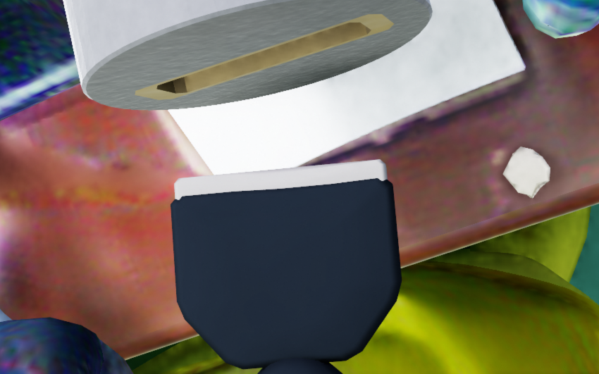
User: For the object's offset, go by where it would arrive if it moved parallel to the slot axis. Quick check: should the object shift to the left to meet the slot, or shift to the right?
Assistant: It should shift to the right.

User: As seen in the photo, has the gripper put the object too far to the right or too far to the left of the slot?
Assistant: It has put it too far to the left.

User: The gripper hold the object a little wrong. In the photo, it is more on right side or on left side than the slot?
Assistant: Left side

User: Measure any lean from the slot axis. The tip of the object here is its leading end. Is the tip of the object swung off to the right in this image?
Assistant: Yes.

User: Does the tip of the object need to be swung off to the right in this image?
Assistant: No.

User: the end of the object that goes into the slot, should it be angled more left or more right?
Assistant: left

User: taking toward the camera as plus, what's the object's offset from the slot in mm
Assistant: +3 mm

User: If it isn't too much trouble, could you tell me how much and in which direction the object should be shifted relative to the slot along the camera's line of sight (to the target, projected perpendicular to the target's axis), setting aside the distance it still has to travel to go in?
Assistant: 3 mm away from the camera

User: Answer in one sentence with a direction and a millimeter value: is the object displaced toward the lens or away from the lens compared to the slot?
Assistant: It is displaced 3 mm toward the lens.
